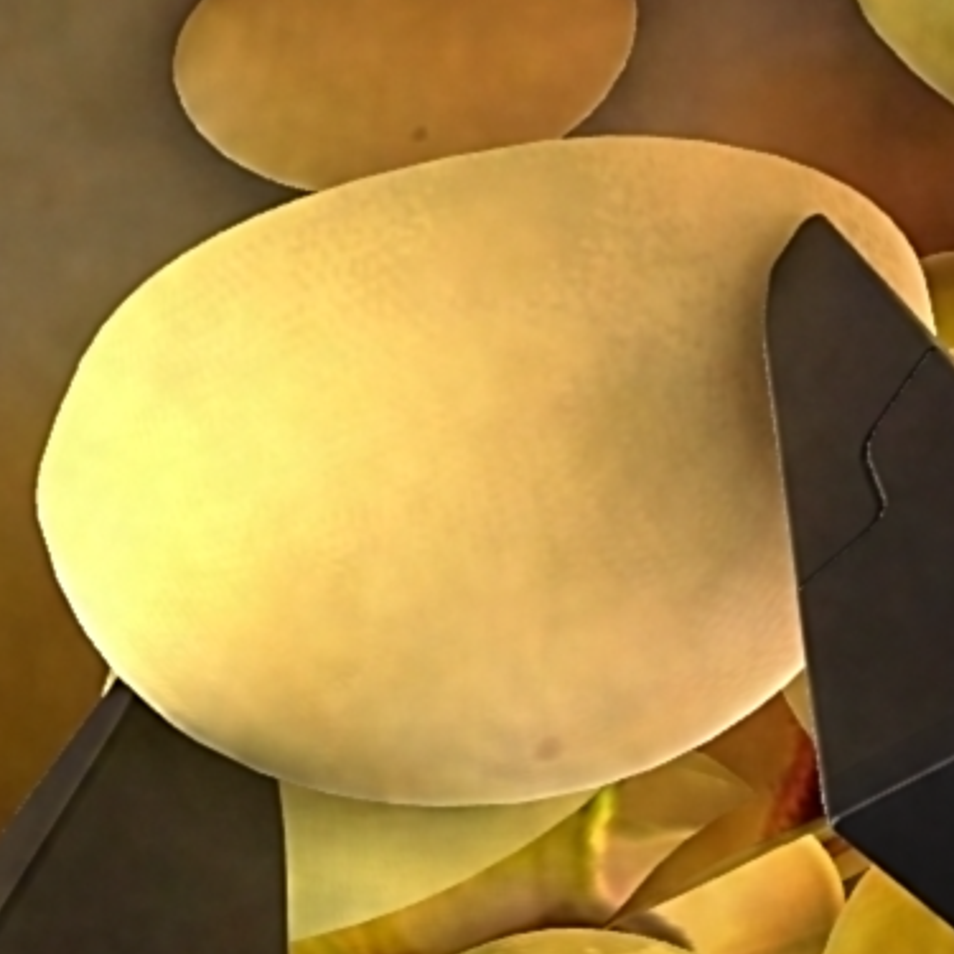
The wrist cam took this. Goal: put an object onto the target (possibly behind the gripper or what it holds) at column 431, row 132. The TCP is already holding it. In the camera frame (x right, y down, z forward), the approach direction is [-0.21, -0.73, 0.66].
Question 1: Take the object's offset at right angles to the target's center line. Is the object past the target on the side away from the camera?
Yes
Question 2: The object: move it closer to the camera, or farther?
Closer
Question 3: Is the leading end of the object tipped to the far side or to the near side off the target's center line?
near side
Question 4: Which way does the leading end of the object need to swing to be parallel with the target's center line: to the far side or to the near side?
far side
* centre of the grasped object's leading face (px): (488, 422)
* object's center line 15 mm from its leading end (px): (532, 579)
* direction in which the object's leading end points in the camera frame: [-0.22, -0.78, 0.58]
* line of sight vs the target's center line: 40.2°
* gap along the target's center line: 32 mm
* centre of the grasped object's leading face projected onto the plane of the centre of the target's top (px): (411, 158)
